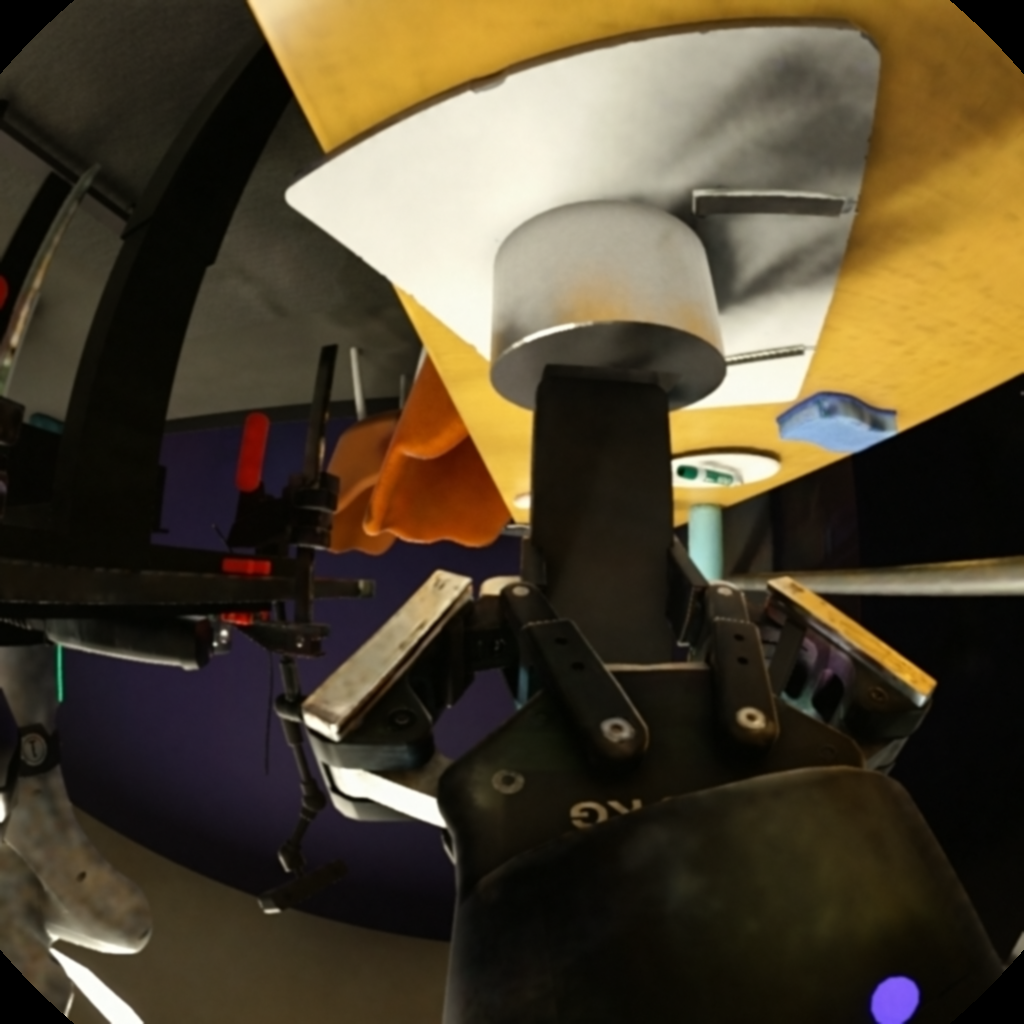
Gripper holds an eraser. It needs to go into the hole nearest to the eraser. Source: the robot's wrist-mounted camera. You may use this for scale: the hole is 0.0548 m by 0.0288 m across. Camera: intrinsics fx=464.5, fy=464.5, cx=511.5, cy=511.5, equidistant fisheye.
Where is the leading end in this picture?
(597, 391)

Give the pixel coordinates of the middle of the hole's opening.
(609, 382)

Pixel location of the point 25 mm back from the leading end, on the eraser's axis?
(598, 450)

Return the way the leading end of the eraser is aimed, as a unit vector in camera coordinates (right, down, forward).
[0.04, -0.98, 0.17]

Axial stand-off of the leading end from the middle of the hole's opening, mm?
2.1 mm

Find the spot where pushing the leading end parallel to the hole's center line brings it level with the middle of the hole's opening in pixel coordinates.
(597, 387)

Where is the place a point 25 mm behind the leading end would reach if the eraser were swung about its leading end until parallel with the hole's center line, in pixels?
(600, 450)

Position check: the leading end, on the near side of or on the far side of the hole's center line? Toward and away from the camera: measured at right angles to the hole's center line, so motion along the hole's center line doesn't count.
Far side

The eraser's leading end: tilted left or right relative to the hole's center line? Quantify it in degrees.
1° right

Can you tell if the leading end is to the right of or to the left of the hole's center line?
Left

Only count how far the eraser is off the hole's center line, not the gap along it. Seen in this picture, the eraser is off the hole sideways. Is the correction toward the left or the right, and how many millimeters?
Toward the right, 4.7 mm

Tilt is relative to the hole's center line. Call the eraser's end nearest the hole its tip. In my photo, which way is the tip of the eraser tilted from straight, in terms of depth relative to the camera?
Away from the camera

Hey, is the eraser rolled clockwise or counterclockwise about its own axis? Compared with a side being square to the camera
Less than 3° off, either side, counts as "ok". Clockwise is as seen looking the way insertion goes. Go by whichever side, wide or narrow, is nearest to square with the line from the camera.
Clockwise

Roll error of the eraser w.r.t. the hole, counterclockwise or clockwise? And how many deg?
1° counterclockwise

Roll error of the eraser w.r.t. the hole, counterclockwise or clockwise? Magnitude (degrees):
1° counterclockwise
